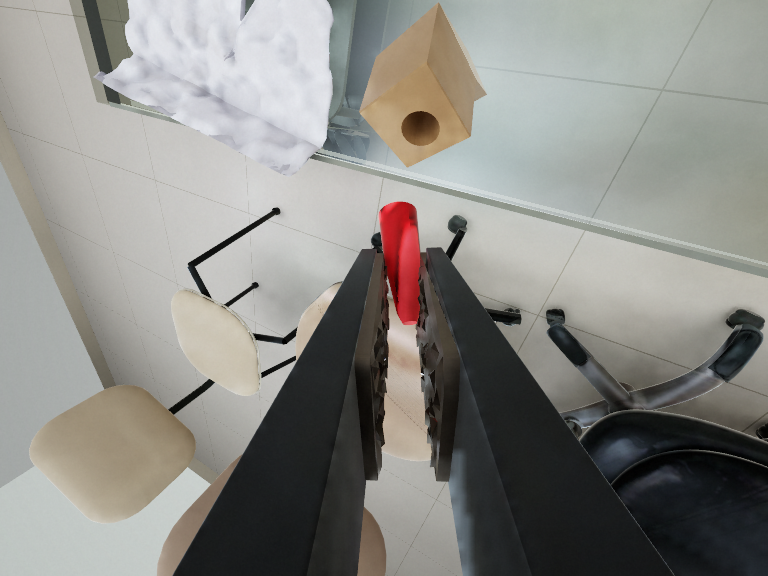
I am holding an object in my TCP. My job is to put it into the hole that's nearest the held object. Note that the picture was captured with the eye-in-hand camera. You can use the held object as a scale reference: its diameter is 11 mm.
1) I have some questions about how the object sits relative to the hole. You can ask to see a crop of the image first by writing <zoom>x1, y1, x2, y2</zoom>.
<zoom>140, 30, 520, 410</zoom>
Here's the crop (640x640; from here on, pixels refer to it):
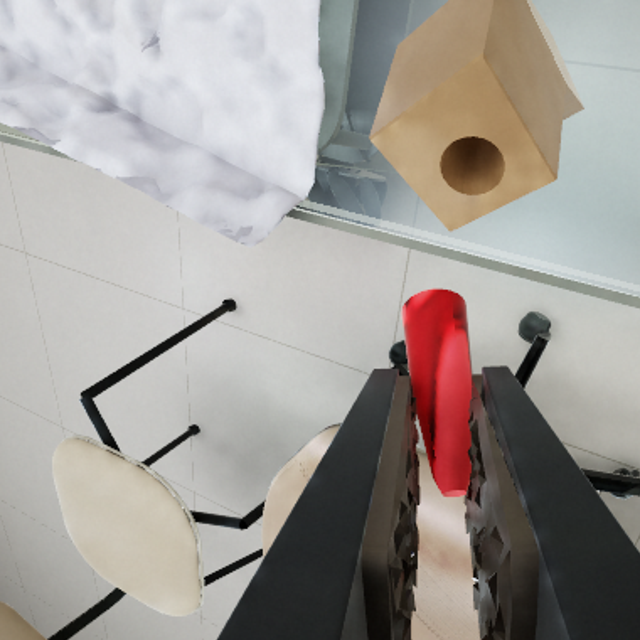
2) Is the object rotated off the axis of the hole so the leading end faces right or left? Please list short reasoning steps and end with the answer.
Leading end at [434, 310]
30 mm back along its center line: [452, 479]
If it were straight, that would be at [401, 478]
The difference has a component of 50.8 px right
At about 6.89 px/mm, that's 50.8 / 6.89 = 7.4 mm
Its tail end leans asin(7.4 / 30) = 14° that way, so its leading end points left
Answer: Left
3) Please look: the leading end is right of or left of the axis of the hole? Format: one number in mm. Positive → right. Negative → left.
-1.9
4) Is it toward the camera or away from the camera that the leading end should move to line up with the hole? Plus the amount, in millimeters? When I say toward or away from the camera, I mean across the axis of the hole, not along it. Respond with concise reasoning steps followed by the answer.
Leading end at [434, 310], hole at [472, 167]
Gap along the axis ≈ 32.6 mm
Pushed straight in, it lands at [460, 174]
Its miss has a component of 8.8 px away from the camera
Scale that way ≈ 4.63 px/mm
Offset = 8.8 / 4.63 = 1.9 mm
Answer: Toward, 1.9 mm
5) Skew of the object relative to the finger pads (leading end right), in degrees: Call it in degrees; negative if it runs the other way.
-5
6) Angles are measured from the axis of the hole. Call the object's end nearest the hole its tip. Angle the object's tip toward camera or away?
toward
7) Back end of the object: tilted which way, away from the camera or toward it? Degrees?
Toward the camera, 2°
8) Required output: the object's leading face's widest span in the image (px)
66 px
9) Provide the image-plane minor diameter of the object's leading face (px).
41 px
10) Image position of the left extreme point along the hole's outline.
[440, 161]
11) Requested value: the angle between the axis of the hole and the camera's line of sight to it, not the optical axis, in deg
38 degrees
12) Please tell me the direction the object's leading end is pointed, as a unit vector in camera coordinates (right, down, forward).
[-0.07, -0.91, 0.40]
